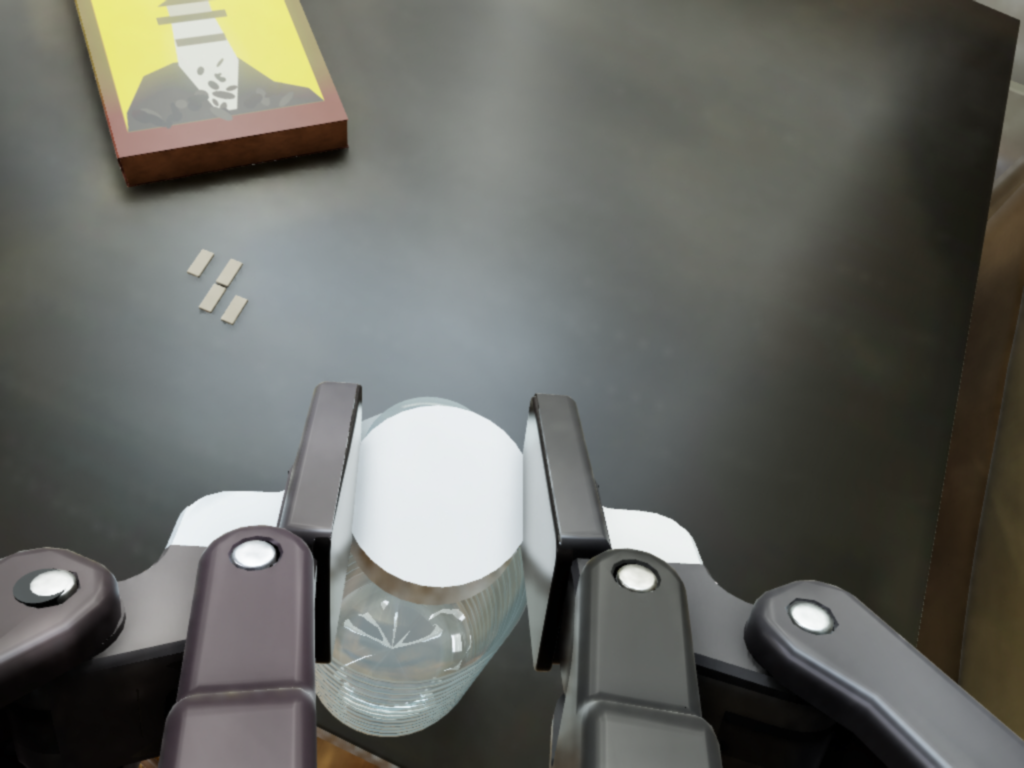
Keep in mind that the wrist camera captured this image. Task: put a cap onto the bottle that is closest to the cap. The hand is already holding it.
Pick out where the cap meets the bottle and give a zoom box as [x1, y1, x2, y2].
[150, 318, 600, 768]
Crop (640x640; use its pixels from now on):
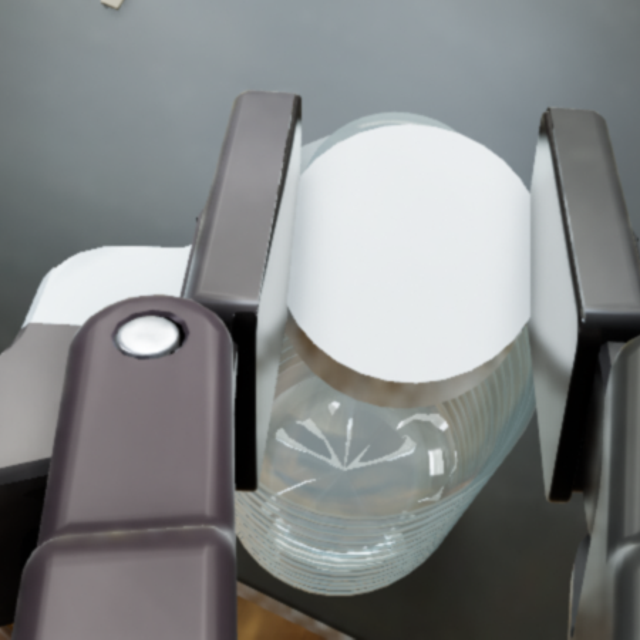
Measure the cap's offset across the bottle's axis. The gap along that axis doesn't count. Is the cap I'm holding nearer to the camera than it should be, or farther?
It's nearer than it should be.
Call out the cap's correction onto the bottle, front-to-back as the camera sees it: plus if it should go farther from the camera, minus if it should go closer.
+13.3 mm
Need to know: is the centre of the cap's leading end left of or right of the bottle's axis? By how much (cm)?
Right, 0.27 cm
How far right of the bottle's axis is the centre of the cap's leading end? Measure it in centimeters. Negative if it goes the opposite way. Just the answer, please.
0.27
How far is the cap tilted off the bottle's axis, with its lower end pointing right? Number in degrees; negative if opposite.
0
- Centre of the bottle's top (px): [398, 199]
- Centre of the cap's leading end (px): [404, 281]
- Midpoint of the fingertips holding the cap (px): [415, 177]
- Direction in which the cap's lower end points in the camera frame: [-0.15, 0.45, 0.88]
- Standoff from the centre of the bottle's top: 0.78 cm
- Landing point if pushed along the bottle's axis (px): [399, 302]
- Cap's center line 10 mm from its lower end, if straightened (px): [411, 252]
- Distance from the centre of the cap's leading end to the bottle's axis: 1.36 cm
